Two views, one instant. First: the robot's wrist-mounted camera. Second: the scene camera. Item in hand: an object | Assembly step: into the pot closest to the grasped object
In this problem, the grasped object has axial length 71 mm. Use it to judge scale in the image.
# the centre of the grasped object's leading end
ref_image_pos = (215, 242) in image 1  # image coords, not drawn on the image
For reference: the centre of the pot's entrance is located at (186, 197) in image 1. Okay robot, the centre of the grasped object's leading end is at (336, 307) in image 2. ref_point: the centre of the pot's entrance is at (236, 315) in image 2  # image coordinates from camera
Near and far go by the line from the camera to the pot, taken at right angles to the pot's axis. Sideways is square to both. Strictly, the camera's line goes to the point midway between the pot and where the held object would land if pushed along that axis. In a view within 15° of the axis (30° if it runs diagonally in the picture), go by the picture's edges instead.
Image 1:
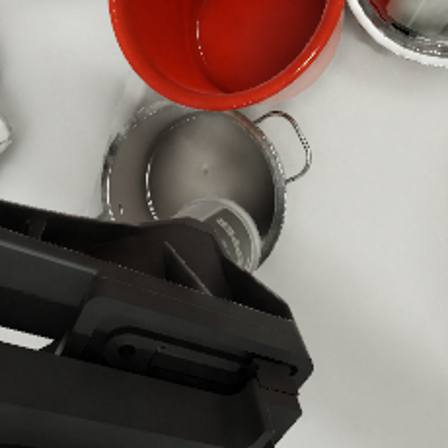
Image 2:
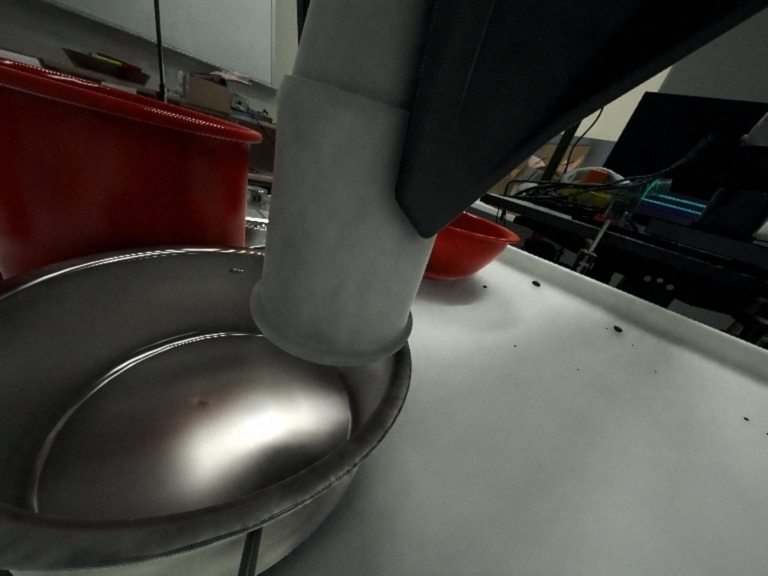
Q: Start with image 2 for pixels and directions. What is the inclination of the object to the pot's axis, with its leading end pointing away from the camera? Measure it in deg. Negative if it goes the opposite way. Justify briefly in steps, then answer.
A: If it were straight, the object would be seen about 59° from end-on
It's seen about 53° from end-on
Its rear end leans 59 - 53 = 6° toward the camera, so its leading end points away from the camera
=> 6

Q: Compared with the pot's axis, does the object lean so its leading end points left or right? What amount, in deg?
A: Right, 1°

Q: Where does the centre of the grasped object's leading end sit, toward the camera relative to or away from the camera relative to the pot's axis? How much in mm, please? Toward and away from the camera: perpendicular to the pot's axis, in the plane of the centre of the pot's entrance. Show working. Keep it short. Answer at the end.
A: Image 2: leading end at (336, 307), pot at (236, 315)
Image 1: leading end at (215, 242), pot at (186, 197)
Let g be the gap along the axis, d the offset away from image 2's camera, and s the offset to the right in image 2
s ≈ 26.3 mm
In image 2 it looks 2.3 mm out along the axis: 0.82 g + 0.56 d - 0.11 s = 2.3
In image 1 it looks -4.8 mm out along the axis: 0.4 g - 0.9 d - 0.19 s = -4.8
Solving: g = 5.0 mm, d = 2.0 mm
=> Away, 2.0 mm
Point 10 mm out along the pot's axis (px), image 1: (178, 200)
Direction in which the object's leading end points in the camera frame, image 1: [0.42, -0.18, 0.89]
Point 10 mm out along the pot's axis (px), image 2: (237, 282)
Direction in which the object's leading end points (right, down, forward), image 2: [-0.27, 0.82, 0.50]
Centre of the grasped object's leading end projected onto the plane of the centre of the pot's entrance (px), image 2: (333, 320)
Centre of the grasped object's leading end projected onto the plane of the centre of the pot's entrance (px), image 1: (218, 239)
